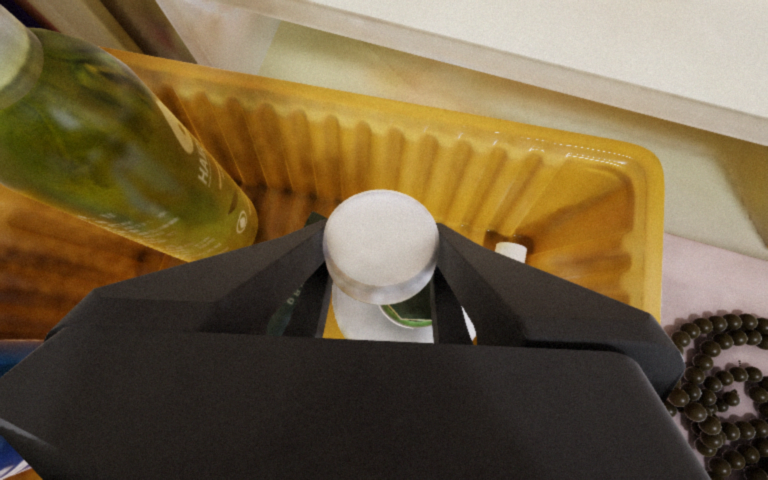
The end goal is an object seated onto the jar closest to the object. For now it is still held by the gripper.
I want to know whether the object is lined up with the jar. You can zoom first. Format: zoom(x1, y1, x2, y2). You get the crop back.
zoom(280, 120, 560, 400)
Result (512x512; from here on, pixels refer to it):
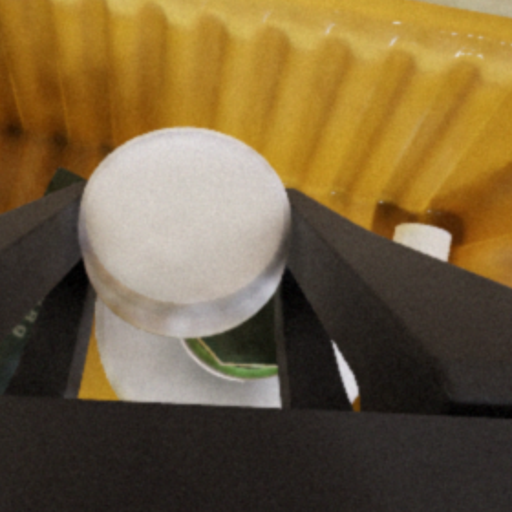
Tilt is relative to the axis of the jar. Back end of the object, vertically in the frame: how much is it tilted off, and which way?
16°, up
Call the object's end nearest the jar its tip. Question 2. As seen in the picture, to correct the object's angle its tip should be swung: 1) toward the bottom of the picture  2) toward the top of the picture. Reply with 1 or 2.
2
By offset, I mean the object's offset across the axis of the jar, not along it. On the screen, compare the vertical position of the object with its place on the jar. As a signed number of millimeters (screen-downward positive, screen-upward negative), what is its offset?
-5.5 mm
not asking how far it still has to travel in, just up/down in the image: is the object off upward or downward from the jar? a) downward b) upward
b
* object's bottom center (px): [184, 242]
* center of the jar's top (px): [254, 293]
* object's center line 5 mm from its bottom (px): [184, 226]
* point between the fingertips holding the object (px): [188, 217]
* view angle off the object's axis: 29°
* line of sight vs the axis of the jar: 11°
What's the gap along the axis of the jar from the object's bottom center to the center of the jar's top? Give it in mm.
Unclear from nearly end-on: roughly 8 to 22 mm. A look from the side would help.
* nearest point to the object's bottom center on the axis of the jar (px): [263, 277]
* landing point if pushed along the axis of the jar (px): [185, 262]
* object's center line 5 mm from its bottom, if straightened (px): [184, 234]
